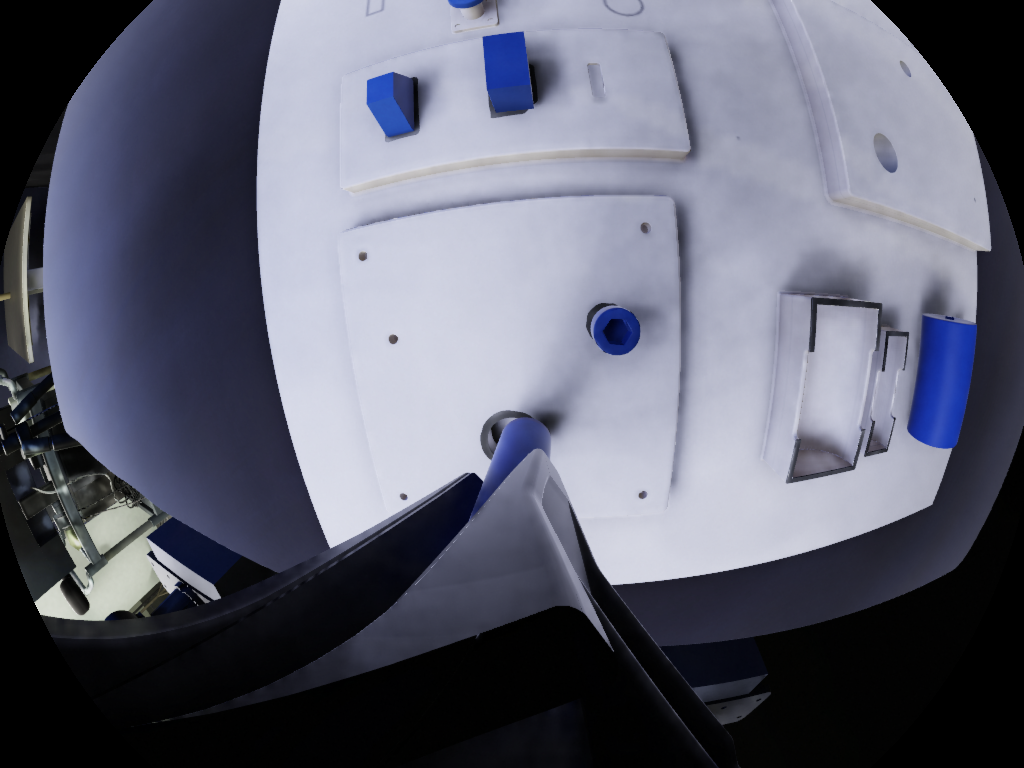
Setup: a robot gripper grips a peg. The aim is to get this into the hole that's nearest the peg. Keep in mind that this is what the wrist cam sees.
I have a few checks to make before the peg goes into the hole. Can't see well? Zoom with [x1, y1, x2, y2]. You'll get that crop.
[450, 340, 610, 500]
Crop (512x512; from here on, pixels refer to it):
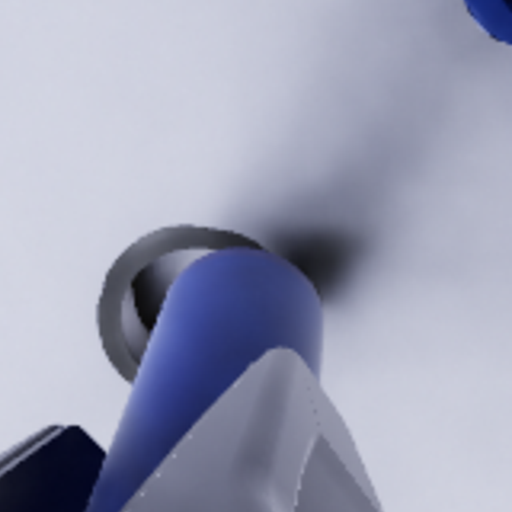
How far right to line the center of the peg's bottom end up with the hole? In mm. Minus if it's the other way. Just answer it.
-4
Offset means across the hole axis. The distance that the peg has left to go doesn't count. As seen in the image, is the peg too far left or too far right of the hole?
Too far right
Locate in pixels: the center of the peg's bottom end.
(243, 320)
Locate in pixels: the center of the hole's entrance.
(200, 324)
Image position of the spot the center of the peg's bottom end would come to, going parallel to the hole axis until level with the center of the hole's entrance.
(248, 294)
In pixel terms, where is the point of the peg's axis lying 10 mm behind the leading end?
(233, 367)
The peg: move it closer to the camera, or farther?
Farther
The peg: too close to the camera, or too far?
Too close
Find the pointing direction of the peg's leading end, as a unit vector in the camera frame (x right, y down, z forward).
[0.13, -0.28, 0.95]
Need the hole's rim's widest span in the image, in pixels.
164 px
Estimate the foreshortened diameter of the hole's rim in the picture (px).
146 px
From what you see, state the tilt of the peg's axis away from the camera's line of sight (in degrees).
26°
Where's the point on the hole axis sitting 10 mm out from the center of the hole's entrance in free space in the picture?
(188, 368)
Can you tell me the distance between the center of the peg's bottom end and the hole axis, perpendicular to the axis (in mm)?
6 mm
